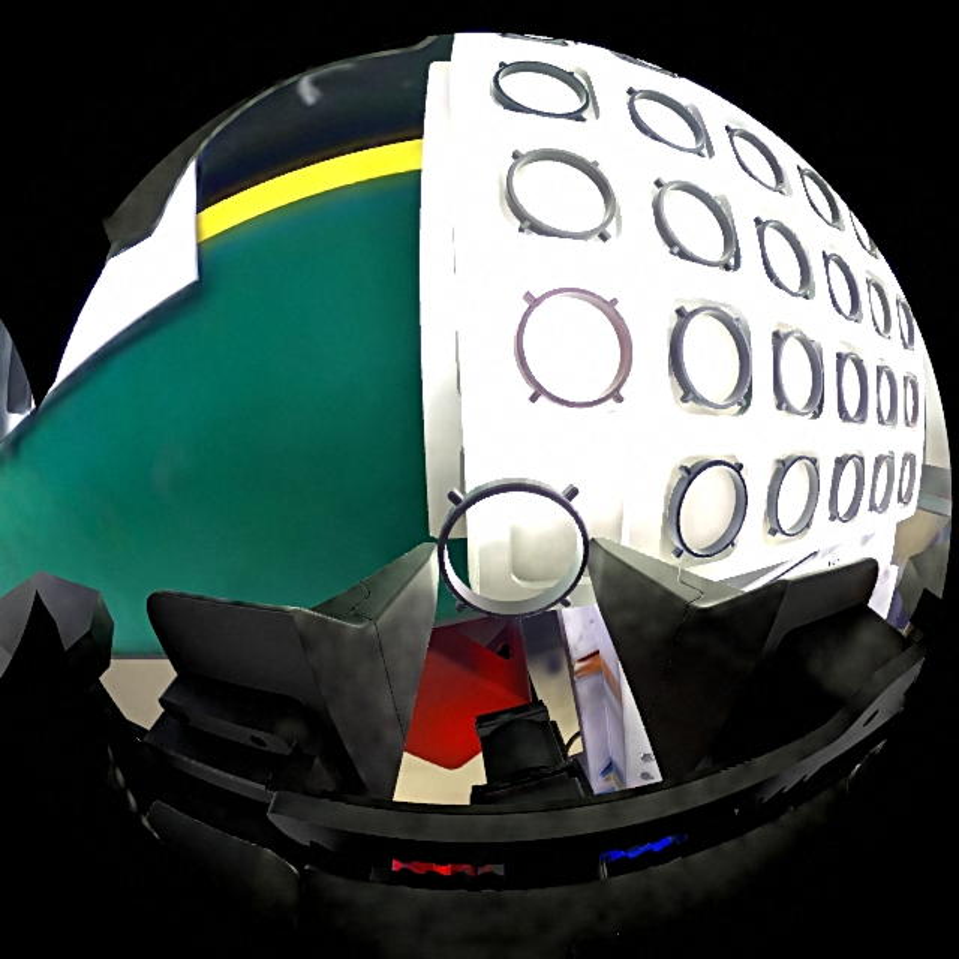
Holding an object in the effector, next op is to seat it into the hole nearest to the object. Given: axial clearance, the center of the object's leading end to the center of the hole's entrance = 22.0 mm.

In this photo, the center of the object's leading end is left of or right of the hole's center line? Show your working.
Leading end at (512,547), hole at (573,523)
Gap along the axis ≈ 22.0 mm
Pushed straight in, it lands at (501,526)
Its miss has a component of 71.7 px left
Scale that way ≈ 2.57 px/mm
Offset = 71.7 / 2.57 = 27.9 mm
Answer: left
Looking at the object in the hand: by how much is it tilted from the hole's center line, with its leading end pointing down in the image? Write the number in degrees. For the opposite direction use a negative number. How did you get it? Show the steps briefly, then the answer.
Leading end at (512,547)
10 mm back along its center line: (515,562)
If it were straight, that would be at (519,558)
The difference has a component of 3.7 px down in the image
At about 3.18 px/mm, that's 3.7 / 3.18 = 1.2 mm
Its back end leans asin(1.2 / 10) = 7° that way, so its leading end points up in the image
Answer: -7
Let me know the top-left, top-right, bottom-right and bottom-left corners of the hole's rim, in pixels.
(507,457), (634,455), (624,579), (507,591)
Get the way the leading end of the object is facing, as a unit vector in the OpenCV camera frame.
[0.00, -0.28, 0.96]
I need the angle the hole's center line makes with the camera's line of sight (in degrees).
26°
